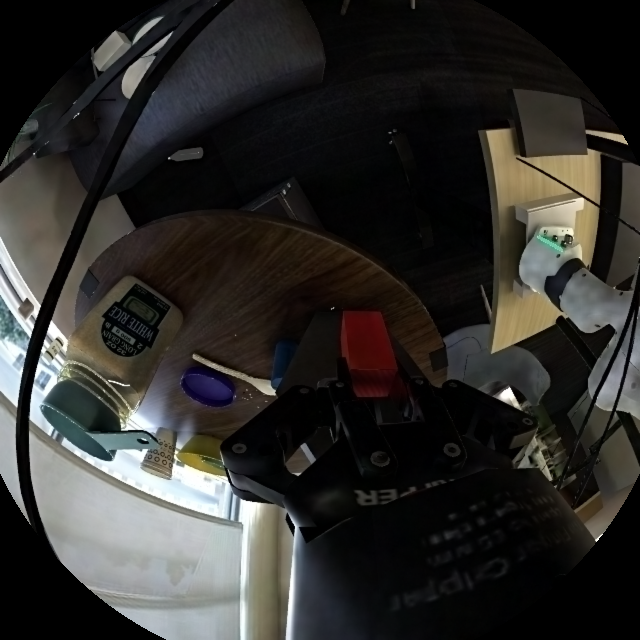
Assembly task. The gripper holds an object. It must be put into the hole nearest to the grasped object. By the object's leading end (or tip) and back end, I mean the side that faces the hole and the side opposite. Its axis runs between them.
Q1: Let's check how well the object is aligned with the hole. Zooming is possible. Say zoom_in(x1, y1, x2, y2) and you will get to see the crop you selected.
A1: zoom_in(250, 310, 400, 460)
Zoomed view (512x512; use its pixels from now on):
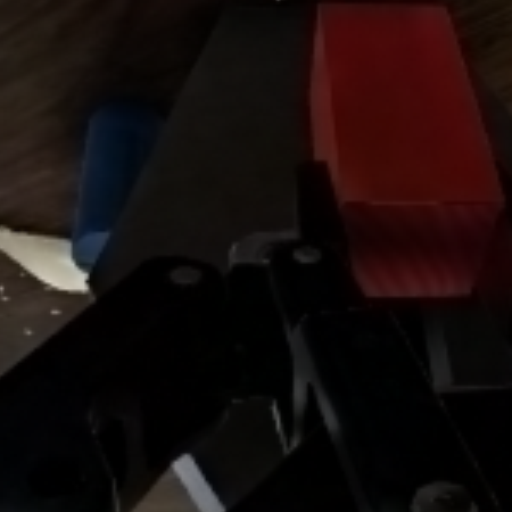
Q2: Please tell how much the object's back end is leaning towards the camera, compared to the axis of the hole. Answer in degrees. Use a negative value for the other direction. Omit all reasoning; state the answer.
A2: -2
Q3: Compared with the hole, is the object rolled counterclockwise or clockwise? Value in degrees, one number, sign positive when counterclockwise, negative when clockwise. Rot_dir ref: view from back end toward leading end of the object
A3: -1
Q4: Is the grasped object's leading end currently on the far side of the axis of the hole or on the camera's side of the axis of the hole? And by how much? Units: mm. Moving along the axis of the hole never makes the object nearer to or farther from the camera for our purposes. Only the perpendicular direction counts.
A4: Far side, 5.5 mm
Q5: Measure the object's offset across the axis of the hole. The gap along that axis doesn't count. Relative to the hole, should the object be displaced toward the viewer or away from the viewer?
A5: Toward the viewer
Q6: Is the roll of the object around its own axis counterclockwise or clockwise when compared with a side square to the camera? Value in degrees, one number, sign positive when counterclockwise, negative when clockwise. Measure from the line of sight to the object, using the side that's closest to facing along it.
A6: 15
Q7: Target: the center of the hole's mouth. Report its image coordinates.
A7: (367, 275)
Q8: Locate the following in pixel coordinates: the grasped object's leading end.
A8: (382, 187)
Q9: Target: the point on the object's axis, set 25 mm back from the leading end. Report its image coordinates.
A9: (399, 104)
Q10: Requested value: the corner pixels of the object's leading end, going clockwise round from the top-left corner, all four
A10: (308, 97), (425, 98), (470, 296), (325, 299)
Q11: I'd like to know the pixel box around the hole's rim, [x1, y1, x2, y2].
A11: [294, 177, 453, 393]
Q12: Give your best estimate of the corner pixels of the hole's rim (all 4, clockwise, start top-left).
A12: (294, 181), (412, 177), (453, 384), (310, 393)
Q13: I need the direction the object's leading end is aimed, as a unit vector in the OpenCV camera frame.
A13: [-0.02, 0.79, 0.61]
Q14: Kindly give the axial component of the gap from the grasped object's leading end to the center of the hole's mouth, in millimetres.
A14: 26.6 mm
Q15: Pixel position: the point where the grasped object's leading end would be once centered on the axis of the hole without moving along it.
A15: (380, 206)
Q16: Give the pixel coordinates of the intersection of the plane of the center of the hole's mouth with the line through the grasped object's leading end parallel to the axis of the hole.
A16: (369, 257)
